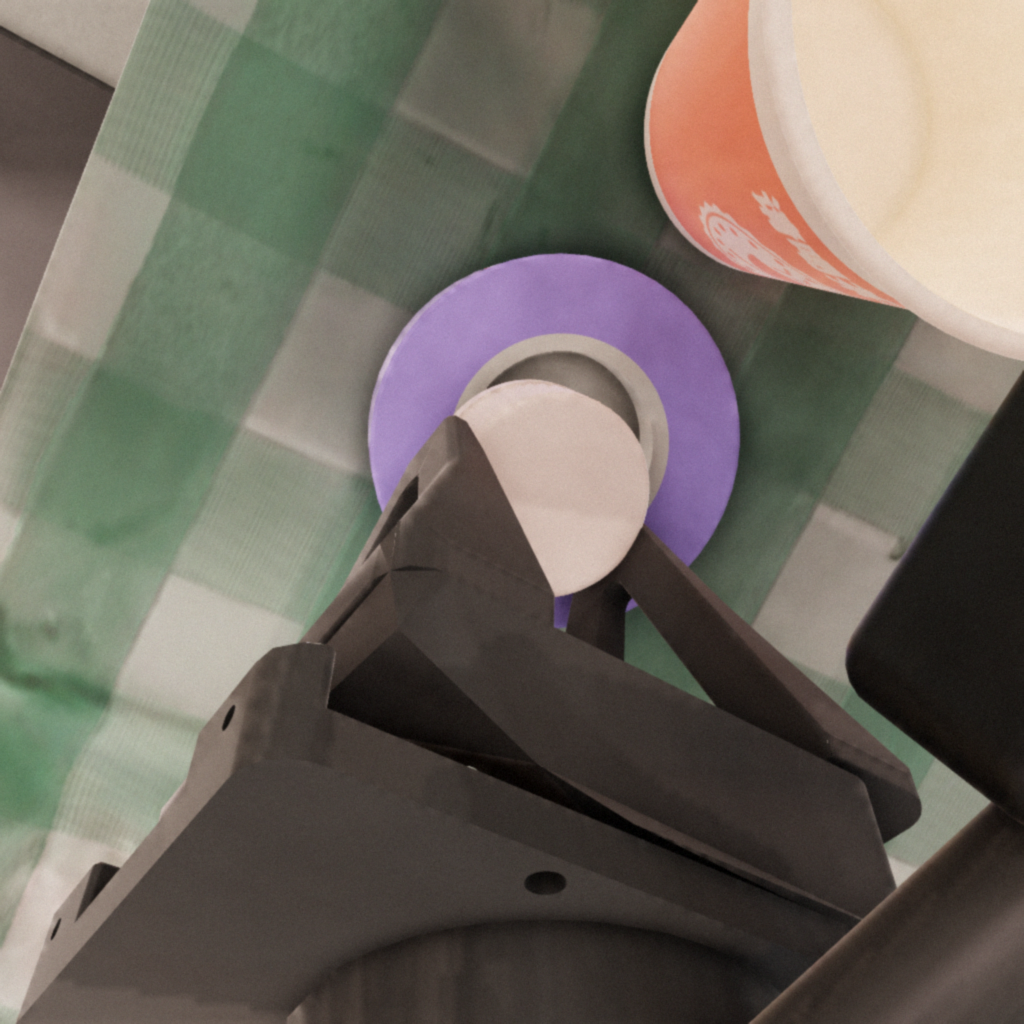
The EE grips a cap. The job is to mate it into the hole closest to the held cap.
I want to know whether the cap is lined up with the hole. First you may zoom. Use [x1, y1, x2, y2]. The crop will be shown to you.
[170, 190, 710, 730]
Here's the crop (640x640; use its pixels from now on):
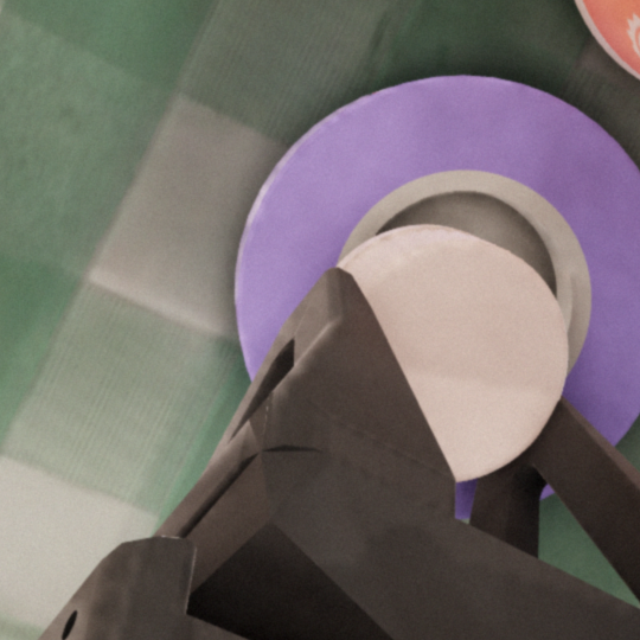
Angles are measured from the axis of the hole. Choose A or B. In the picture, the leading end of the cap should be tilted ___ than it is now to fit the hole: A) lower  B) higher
A
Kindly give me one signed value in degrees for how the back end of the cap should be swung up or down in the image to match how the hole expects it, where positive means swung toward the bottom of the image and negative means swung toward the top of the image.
-2°
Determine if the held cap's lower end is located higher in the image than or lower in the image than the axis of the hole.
lower
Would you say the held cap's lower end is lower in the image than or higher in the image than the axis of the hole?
lower
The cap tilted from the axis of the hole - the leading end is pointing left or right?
left
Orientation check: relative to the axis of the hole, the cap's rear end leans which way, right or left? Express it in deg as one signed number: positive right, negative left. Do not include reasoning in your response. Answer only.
+9
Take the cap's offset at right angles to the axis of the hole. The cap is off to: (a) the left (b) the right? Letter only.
a
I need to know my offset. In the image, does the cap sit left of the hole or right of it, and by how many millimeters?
Left of it, 9.8 mm
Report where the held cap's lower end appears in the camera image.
(421, 344)
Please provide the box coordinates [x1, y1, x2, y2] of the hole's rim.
[350, 190, 572, 415]
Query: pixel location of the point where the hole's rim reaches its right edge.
(572, 302)
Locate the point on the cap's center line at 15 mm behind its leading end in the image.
(453, 363)
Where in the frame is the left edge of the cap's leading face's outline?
(304, 350)
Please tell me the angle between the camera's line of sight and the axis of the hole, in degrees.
14°
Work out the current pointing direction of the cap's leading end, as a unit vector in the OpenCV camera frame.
[-0.30, -0.22, 0.93]
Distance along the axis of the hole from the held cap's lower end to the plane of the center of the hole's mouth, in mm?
Hard to tell from nearly end-on: roughly 0 to 21 mm. A side view would settle it.
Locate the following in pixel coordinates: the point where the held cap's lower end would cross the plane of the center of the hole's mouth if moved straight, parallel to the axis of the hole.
(406, 330)
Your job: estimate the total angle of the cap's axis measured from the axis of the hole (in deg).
9°
